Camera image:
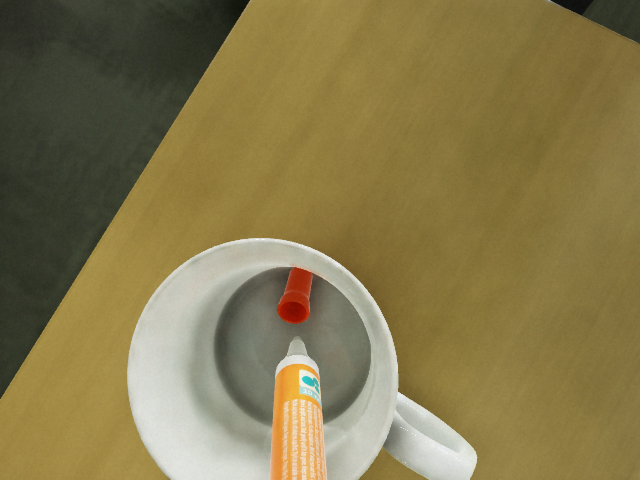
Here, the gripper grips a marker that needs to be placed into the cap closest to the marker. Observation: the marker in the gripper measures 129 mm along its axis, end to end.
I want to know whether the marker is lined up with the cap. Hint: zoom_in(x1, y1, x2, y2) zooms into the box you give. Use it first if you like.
zoom_in(220, 280, 360, 420)
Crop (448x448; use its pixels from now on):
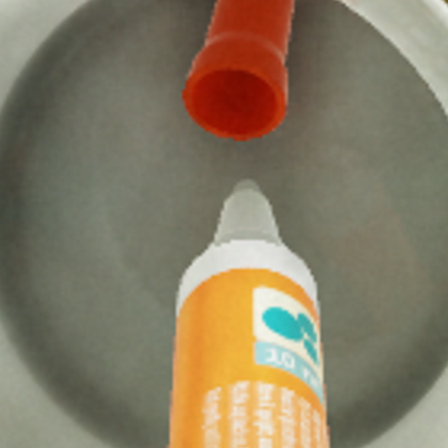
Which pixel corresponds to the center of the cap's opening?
(234, 101)
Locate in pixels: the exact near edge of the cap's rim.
(240, 69)
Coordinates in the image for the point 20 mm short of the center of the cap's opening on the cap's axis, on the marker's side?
(213, 203)
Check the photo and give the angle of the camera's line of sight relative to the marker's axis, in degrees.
31 degrees
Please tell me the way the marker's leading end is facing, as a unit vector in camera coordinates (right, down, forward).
[-0.05, -0.33, 0.94]
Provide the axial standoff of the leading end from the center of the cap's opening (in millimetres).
19.3 mm
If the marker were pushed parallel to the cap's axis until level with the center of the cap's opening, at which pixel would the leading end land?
(265, 91)
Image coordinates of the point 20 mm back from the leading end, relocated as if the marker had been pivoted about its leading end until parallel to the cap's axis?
(224, 308)
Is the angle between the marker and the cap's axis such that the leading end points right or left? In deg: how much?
left, 6 degrees
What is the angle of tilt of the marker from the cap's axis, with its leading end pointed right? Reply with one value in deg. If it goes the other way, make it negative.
-6
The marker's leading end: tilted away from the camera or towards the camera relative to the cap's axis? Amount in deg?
away, 17 degrees
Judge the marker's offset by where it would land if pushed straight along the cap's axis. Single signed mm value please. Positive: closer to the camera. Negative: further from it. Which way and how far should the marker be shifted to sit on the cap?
-3.2
